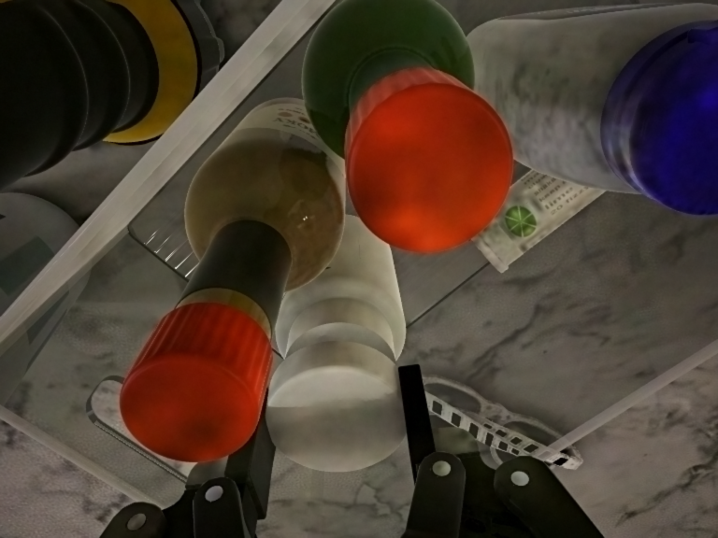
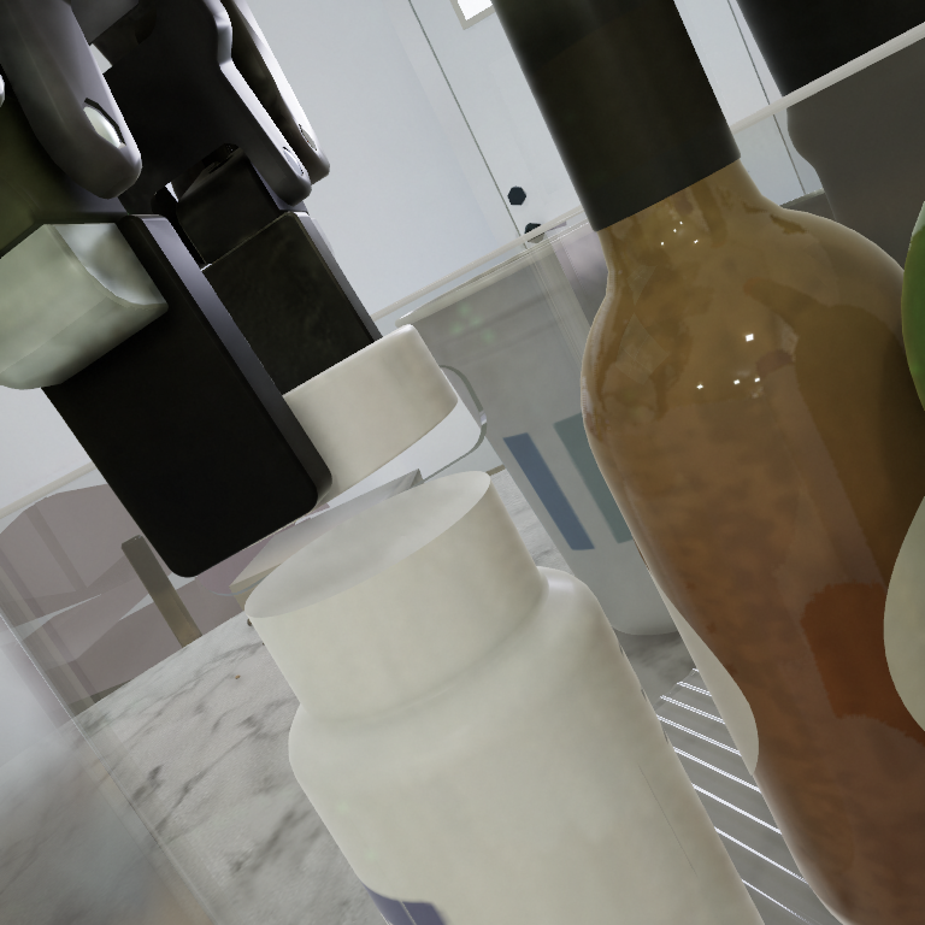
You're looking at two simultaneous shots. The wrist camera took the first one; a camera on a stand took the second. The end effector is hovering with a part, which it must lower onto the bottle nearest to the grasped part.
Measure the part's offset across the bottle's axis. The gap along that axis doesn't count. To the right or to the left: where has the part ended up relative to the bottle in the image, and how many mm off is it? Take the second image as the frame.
To the left, 1.7 mm
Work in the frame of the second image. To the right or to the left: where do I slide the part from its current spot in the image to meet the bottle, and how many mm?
To the right, 1.7 mm
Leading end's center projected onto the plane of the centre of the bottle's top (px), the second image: (356,540)
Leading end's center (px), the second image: (322,481)
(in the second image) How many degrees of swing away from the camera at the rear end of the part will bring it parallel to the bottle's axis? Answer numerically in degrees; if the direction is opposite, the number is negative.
-1.5
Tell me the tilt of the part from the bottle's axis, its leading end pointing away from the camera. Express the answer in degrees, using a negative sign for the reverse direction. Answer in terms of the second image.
-1.5
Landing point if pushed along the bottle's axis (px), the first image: (338,376)
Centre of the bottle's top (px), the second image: (367,537)
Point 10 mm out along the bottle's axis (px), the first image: (339,388)
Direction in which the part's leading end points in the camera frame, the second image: [0.50, 0.85, 0.18]
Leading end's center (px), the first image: (337,394)
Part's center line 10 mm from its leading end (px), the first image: (337,415)
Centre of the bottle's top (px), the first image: (340,370)
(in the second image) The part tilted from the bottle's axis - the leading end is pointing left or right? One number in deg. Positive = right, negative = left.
2.4
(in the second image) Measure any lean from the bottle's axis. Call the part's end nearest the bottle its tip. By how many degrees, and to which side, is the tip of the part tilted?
2.4° to the right
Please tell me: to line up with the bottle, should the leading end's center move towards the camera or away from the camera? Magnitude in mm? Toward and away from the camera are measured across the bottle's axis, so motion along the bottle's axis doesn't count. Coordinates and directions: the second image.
Towards, 1.8 mm
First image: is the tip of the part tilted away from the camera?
no
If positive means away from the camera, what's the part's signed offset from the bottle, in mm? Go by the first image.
+2.4 mm
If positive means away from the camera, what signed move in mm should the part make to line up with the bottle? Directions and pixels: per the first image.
-2.4 mm
